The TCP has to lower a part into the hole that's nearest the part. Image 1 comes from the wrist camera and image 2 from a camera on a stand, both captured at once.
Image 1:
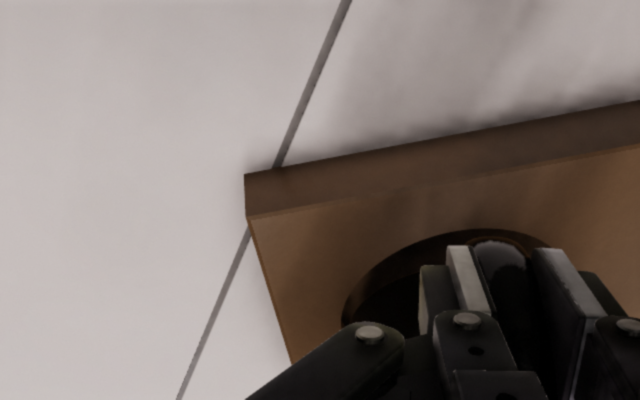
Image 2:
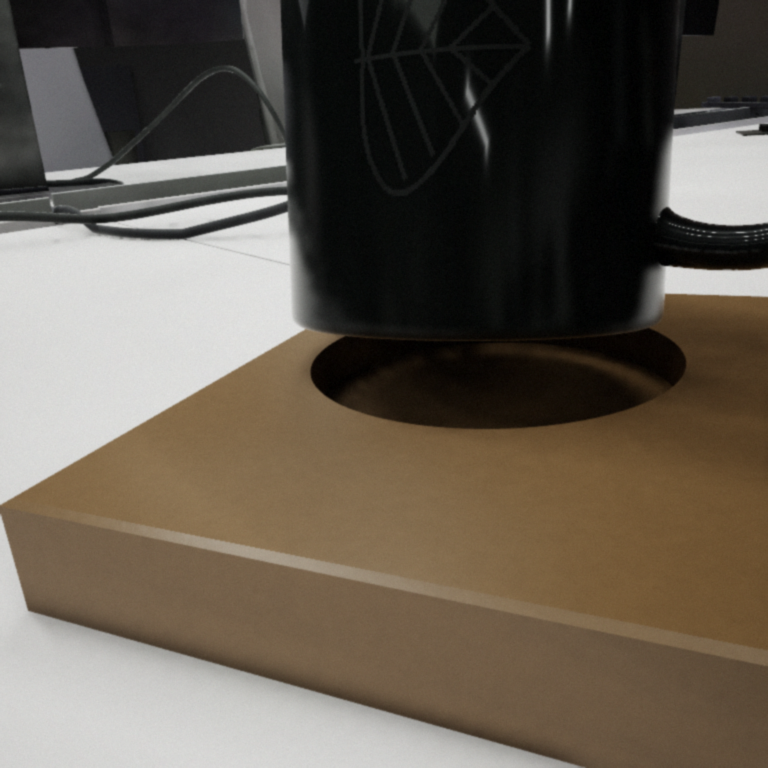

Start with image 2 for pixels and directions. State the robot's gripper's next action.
Tilt the part's tail end 2.0° left and 10.6° towards the camera, pivoting on its leading end. Move the part 4.1 mm right and 1.0 mm towards the camera. Then push it straight in.

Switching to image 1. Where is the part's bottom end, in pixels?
(461, 336)

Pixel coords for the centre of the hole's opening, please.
(454, 311)

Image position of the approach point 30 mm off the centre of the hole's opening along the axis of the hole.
(478, 382)

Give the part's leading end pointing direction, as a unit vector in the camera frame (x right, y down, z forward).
[0.07, -0.70, 0.71]

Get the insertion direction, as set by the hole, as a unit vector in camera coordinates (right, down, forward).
[-0.11, -0.66, 0.74]

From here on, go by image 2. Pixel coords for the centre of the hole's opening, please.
(491, 354)

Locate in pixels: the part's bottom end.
(472, 320)

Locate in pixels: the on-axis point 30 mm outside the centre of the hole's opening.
(488, 223)

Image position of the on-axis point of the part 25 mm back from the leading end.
(473, 208)

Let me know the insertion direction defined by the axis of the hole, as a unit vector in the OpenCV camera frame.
[0.07, 0.93, 0.35]

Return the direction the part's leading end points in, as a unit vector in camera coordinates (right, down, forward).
[0.01, 0.98, 0.18]

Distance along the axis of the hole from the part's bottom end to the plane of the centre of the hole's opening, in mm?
8.0 mm

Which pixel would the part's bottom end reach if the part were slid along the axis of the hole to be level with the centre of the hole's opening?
(473, 353)

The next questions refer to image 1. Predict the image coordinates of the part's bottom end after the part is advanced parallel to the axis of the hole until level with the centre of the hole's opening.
(455, 318)
